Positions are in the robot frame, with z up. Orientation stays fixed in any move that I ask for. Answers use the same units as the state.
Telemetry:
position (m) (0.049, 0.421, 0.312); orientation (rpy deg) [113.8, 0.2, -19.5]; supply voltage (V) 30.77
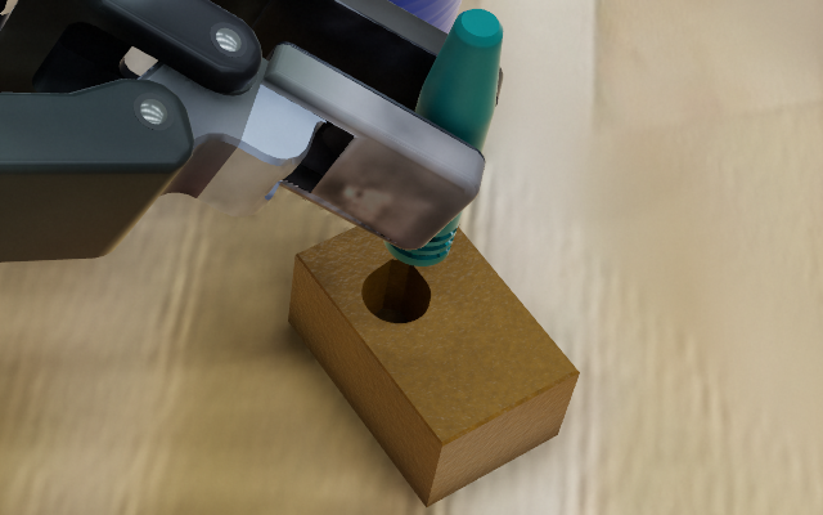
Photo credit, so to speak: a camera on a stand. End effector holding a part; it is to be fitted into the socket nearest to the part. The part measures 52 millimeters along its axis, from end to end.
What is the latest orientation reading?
[113.8, 0.2, -19.5]

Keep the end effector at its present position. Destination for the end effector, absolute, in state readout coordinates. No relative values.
(0.049, 0.421, 0.312)

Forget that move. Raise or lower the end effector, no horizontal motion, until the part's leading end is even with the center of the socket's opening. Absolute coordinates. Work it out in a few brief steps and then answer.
Now at (0.049, 0.421, 0.312)
Move by (0.000, 0.000, -0.026)
x: 0.049 + 0.000 = 0.049
y: 0.421 + 0.000 = 0.421
z: 0.312 - 0.026 = 0.286
Answer: (0.049, 0.421, 0.286)
